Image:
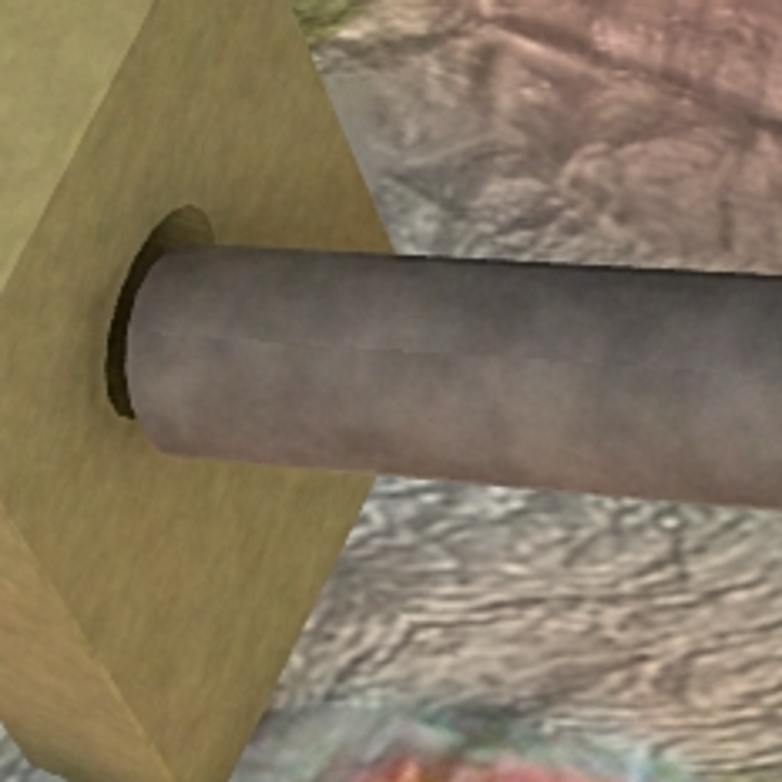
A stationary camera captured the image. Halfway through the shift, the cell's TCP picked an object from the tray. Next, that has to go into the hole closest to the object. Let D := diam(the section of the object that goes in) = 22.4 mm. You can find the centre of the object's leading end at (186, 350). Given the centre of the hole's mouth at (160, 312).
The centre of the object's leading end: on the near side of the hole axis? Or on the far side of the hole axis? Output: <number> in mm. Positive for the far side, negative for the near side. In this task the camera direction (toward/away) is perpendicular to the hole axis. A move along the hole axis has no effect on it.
-4
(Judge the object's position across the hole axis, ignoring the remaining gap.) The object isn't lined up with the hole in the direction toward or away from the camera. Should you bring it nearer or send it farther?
Farther
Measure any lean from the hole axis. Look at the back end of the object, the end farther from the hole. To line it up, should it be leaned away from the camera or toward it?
Away
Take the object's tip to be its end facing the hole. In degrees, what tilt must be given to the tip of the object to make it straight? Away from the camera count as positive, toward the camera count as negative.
-11.6°
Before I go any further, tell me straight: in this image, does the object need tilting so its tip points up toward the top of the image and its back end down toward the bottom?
Yes
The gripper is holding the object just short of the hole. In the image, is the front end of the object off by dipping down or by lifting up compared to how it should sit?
down
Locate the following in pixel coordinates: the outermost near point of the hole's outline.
(117, 297)
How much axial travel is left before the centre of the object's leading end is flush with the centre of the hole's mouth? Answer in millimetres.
6 mm
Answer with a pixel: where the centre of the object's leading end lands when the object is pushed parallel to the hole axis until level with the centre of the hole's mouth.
(137, 333)
